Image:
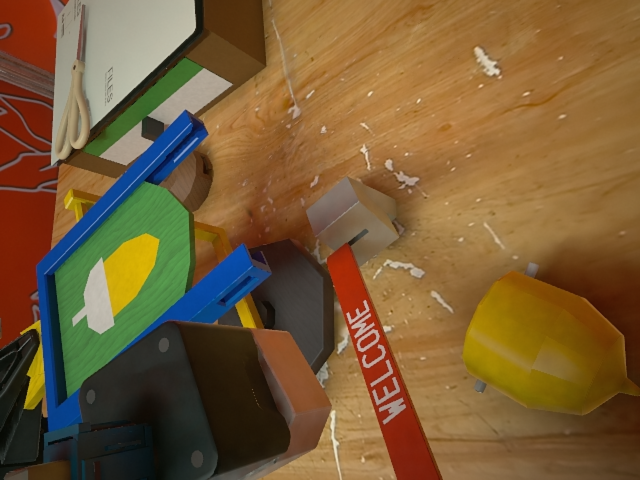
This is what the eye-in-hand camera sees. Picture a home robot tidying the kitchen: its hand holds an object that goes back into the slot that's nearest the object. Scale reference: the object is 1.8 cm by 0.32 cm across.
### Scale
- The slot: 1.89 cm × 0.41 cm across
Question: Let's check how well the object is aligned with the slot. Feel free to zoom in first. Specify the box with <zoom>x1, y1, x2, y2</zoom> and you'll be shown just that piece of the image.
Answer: <zoom>250, 190, 400, 340</zoom>
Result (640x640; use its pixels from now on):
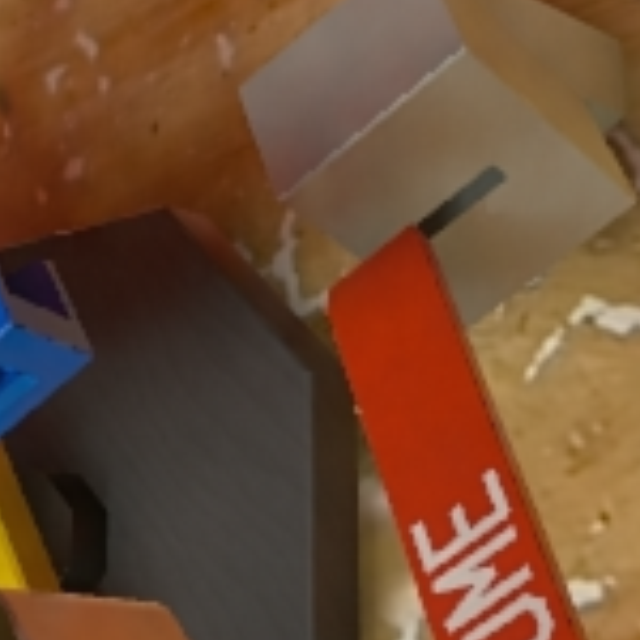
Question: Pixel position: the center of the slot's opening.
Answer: x=450, y=210
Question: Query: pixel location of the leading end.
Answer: x=371, y=258
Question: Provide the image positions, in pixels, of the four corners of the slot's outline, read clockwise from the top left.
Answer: x=392, y=243, x=492, y=163, x=509, y=177, x=409, y=255
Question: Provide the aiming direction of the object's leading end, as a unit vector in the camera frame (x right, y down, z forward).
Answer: [-0.22, -0.66, 0.72]
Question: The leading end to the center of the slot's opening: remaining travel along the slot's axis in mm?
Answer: 3.1 mm
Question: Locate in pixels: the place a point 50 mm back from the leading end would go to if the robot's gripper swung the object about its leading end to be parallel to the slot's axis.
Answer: x=477, y=526
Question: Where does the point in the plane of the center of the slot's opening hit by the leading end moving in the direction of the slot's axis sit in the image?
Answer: x=365, y=243
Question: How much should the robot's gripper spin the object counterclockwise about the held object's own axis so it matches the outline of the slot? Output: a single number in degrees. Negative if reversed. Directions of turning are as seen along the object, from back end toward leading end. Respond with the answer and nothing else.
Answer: -2
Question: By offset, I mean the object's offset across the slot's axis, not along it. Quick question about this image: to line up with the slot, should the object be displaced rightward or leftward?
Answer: It should be displaced rightward.
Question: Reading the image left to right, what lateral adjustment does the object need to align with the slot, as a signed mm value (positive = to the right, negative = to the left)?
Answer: +13.1 mm
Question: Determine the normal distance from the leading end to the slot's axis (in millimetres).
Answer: 13.1 mm
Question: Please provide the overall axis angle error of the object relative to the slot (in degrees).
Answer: 1°
